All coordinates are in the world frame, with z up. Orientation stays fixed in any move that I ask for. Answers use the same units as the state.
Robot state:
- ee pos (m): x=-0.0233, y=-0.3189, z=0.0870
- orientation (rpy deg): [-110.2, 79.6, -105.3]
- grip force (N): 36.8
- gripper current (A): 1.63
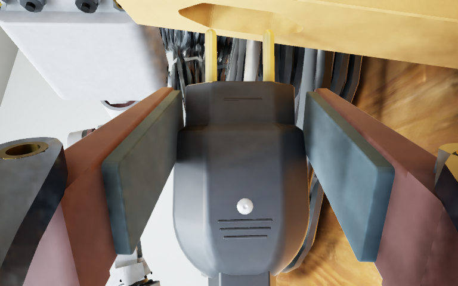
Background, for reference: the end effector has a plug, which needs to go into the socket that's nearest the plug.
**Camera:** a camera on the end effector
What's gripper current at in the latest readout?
1.63 A
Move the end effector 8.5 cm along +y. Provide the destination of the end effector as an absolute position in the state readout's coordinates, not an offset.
x=-0.0233, y=-0.2339, z=0.0870
